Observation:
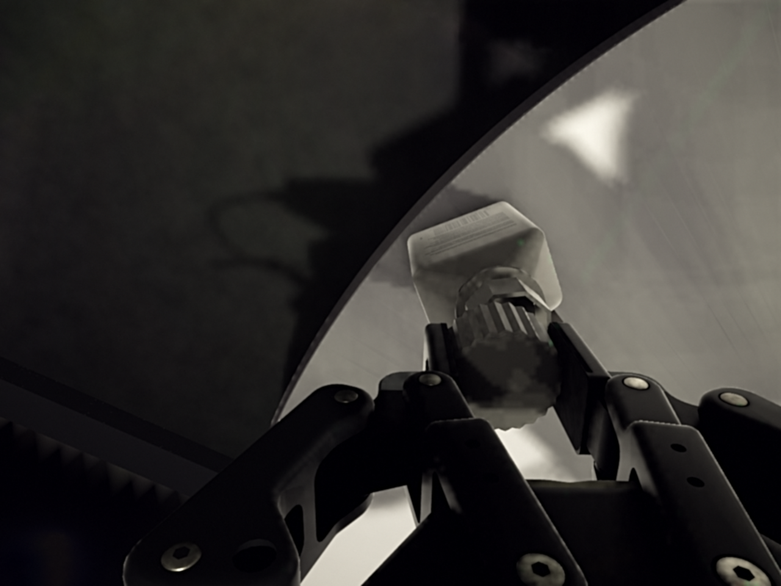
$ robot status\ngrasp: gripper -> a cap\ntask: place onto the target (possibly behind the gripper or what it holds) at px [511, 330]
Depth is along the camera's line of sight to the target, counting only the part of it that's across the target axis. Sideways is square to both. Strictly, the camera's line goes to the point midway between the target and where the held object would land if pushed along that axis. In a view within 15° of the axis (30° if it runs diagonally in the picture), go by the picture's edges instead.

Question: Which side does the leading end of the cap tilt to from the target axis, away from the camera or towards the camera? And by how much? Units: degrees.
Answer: 4 degrees towards

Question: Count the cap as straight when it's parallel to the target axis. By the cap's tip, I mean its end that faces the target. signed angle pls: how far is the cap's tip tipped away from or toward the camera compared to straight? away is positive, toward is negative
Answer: -4°

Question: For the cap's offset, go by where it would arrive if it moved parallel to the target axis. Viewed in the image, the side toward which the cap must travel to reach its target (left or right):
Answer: Right

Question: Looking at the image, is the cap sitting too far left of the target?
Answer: Yes

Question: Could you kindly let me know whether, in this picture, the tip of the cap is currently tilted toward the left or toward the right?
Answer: The tip is tilted toward the right.

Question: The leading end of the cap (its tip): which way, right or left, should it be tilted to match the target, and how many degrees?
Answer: Left, 2°

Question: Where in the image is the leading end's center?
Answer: (494,351)

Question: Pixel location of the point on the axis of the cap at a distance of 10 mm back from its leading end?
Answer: (500,367)

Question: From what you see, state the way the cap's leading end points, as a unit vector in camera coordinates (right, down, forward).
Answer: [0.00, -0.38, 0.92]

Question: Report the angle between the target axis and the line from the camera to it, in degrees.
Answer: 25

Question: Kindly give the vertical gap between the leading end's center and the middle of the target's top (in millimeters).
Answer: 12

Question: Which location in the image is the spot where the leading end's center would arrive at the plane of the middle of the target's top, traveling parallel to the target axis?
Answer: (487,335)

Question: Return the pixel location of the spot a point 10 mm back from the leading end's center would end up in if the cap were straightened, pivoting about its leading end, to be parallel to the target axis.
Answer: (500,365)

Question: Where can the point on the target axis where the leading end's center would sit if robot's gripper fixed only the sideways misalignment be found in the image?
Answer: (520,346)
